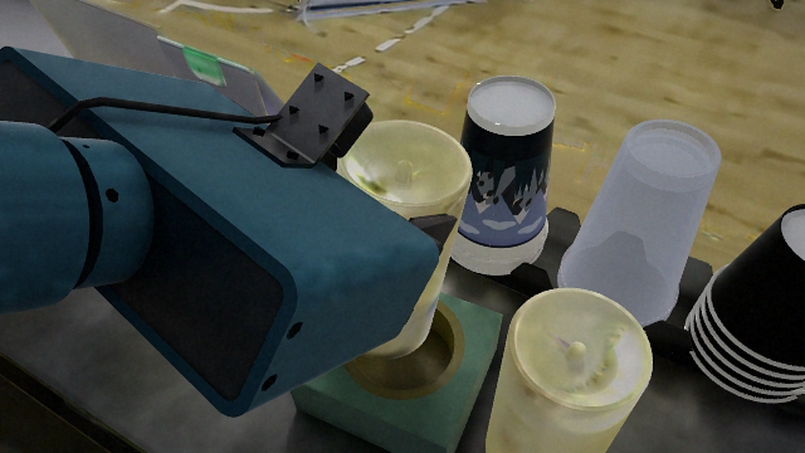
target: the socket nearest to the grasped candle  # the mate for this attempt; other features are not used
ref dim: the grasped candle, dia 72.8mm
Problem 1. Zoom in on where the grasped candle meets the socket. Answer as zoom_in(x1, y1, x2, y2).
zoom_in(170, 63, 560, 453)
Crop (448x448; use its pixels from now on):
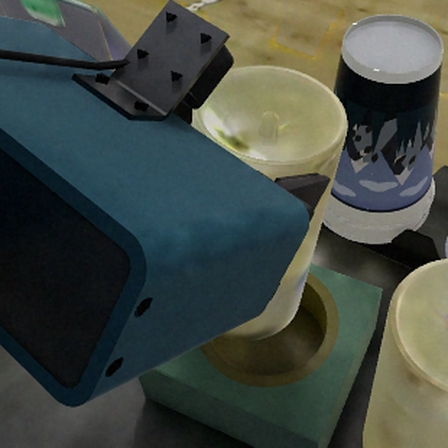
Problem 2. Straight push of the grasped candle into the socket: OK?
Not yet. Swing the grasped candle's top 9° left, pivoting on its leading end. Move the grasped candle 14.2 mm right and 16.8 mm closer to the camera. Then slide it straight in.
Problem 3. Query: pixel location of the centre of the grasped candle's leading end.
x=242, y=291
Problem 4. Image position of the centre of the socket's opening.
x=267, y=319
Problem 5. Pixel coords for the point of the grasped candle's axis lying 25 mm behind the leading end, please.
x=245, y=266
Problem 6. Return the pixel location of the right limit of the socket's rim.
x=326, y=314
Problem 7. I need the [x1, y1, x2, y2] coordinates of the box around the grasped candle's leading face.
[183, 245, 299, 342]
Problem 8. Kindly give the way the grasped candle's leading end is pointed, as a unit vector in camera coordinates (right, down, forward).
[-0.12, 0.69, 0.72]
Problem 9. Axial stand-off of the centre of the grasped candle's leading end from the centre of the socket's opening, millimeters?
8.2 mm
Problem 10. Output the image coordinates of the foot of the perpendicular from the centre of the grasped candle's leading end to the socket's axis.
x=266, y=312
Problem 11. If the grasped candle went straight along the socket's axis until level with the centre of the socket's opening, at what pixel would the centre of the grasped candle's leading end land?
x=242, y=298
